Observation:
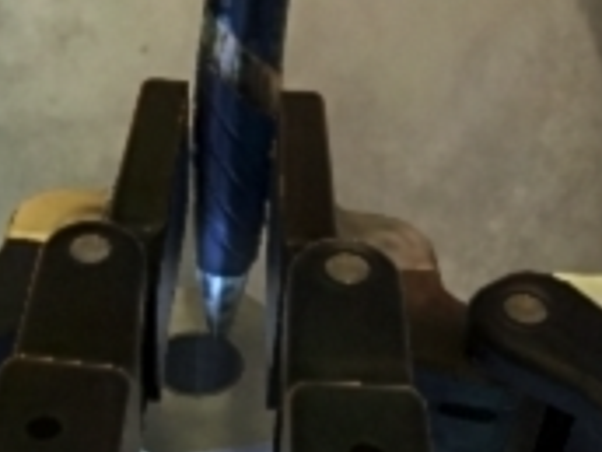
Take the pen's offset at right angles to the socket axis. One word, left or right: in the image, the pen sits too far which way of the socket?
right
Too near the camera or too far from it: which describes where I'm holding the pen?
Too far from it.
